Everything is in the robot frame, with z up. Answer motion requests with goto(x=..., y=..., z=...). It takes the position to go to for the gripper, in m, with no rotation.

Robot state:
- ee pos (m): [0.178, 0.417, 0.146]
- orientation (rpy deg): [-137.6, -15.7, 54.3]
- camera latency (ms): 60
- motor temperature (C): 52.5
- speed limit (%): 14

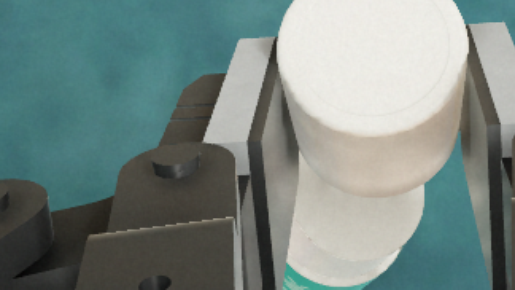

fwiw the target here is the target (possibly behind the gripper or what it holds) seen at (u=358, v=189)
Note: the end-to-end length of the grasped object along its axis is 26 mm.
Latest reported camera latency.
60 ms
